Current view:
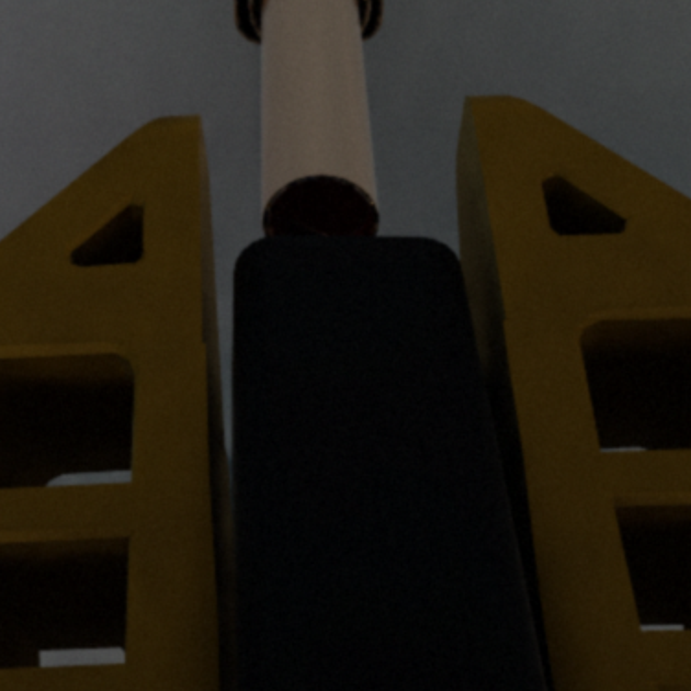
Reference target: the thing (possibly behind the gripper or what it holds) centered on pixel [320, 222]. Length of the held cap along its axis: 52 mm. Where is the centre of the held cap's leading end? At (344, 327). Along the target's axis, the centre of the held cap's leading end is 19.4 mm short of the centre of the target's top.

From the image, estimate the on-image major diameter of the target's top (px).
120
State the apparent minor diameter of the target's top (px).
94
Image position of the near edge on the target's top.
(317, 174)
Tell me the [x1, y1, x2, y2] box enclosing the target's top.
[260, 174, 380, 269]
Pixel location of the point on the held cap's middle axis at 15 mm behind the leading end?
(360, 489)
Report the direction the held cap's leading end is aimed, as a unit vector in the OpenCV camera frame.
[0.02, -0.49, 0.87]
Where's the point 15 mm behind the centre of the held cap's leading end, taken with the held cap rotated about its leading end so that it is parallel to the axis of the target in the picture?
(355, 497)
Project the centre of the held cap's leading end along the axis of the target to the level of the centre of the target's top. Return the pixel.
(333, 157)
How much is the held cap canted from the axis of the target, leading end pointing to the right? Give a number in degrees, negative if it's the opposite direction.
-1
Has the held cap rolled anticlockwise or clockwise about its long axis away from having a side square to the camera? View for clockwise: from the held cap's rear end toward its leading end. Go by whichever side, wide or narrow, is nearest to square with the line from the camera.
Clockwise
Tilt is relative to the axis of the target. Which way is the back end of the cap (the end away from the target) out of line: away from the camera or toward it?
Toward it
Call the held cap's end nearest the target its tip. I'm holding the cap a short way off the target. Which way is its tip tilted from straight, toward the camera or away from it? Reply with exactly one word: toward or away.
away
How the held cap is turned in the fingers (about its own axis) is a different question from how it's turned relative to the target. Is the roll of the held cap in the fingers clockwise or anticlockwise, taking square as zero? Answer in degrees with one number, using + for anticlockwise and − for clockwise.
-4
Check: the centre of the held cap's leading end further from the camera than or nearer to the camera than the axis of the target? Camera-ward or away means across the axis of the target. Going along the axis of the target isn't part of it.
Nearer
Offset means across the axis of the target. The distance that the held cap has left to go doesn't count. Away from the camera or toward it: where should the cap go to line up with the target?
Away from it
